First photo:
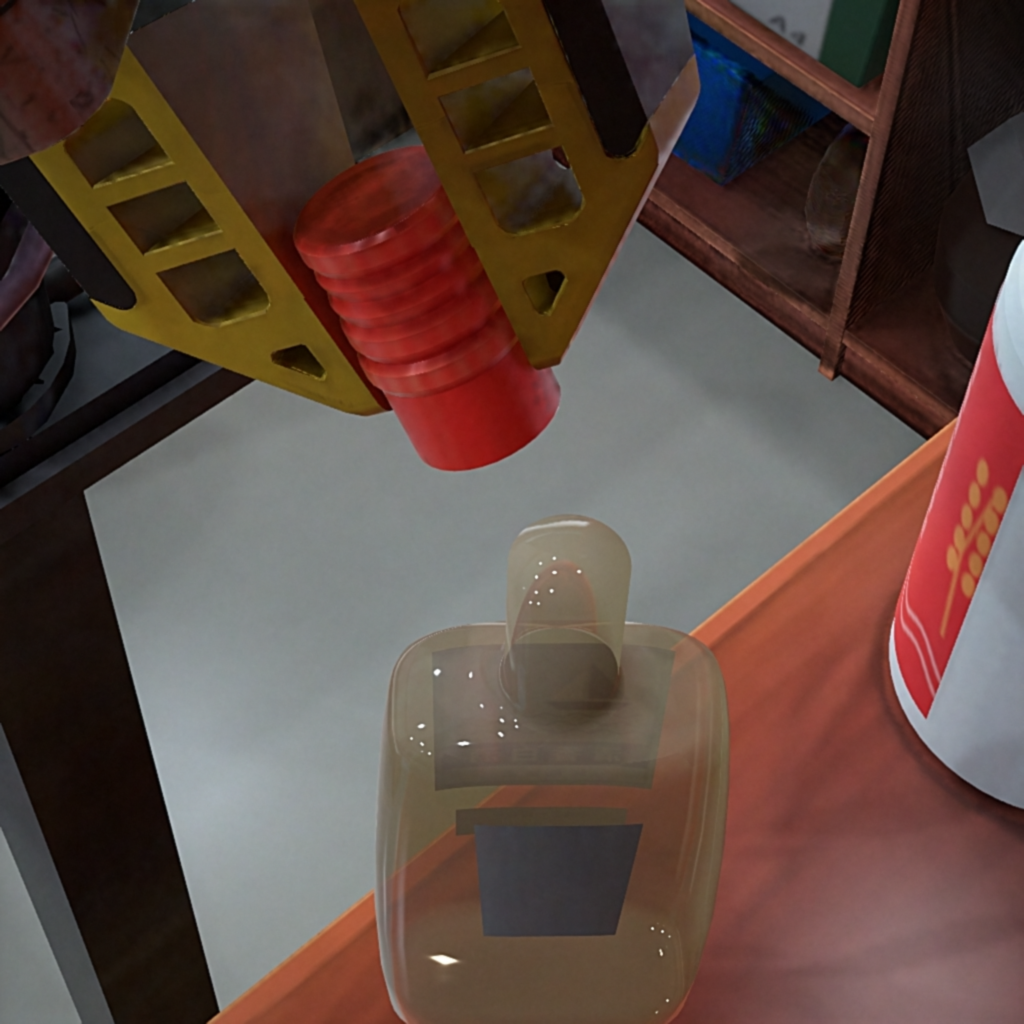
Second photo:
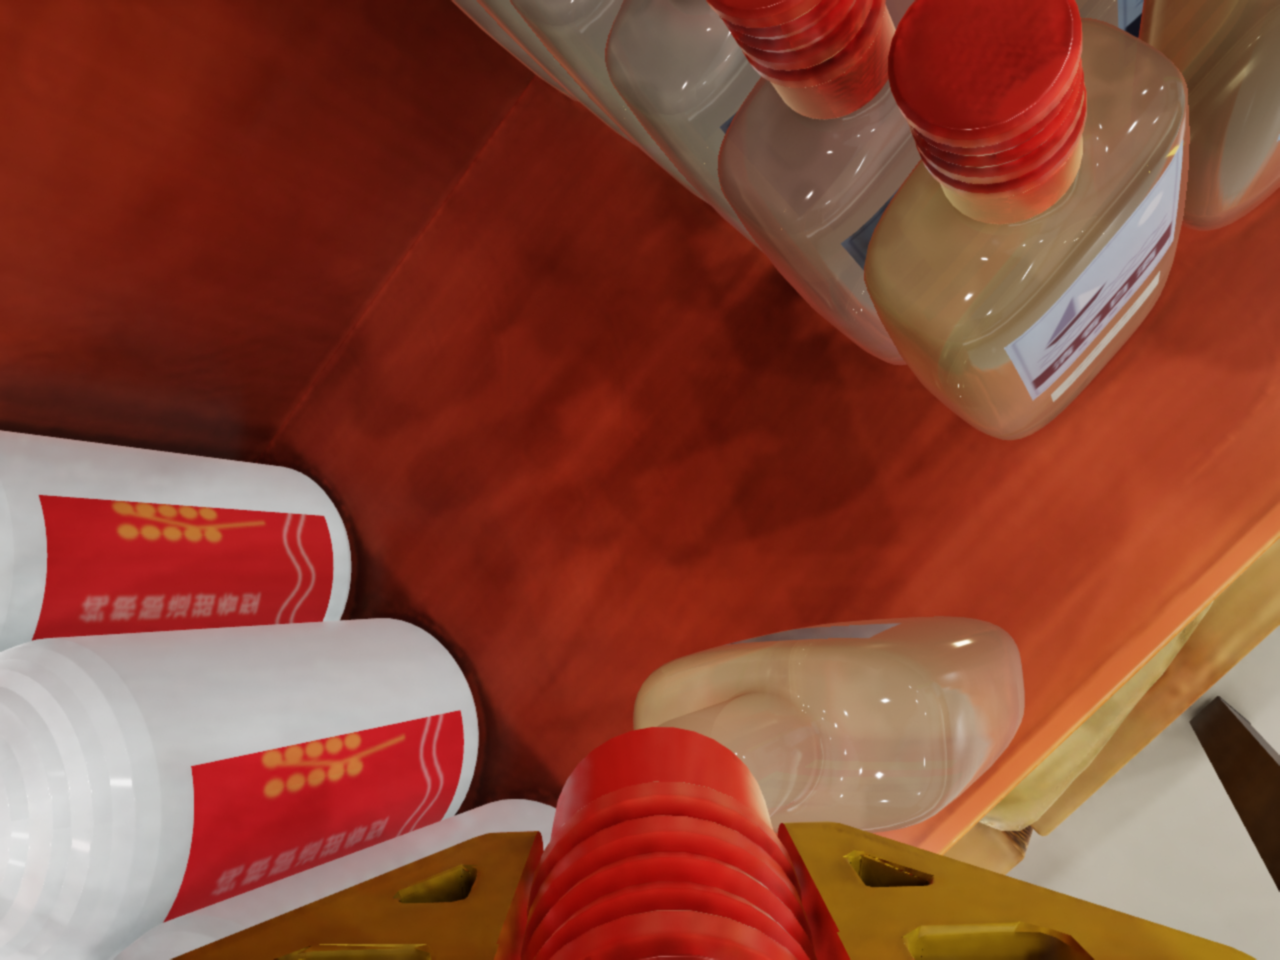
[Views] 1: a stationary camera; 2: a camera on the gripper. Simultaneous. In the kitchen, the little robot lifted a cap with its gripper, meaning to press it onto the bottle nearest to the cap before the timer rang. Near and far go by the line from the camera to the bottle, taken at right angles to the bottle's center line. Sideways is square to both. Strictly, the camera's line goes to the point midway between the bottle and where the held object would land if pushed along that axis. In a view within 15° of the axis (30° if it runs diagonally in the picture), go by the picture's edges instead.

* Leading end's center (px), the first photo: (489, 421)
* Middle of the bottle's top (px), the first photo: (569, 564)
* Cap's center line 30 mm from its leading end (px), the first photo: (394, 237)
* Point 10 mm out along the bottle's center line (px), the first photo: (572, 524)
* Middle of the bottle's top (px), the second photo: (692, 785)
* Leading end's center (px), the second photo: (661, 826)
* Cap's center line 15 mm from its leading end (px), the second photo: (665, 913)
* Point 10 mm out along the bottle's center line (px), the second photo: (662, 800)
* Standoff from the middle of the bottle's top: 37.7 mm
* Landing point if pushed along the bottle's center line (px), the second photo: (778, 761)
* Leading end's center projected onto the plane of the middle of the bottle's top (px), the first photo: (486, 582)

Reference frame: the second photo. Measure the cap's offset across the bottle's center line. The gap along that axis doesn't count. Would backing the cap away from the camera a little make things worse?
No

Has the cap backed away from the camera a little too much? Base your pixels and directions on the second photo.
No

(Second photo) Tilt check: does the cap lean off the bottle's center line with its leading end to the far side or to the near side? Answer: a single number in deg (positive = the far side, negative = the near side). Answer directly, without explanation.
16

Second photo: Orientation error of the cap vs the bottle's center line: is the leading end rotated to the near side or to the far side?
Far side

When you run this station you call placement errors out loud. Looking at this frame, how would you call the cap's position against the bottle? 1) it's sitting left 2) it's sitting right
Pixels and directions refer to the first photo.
1
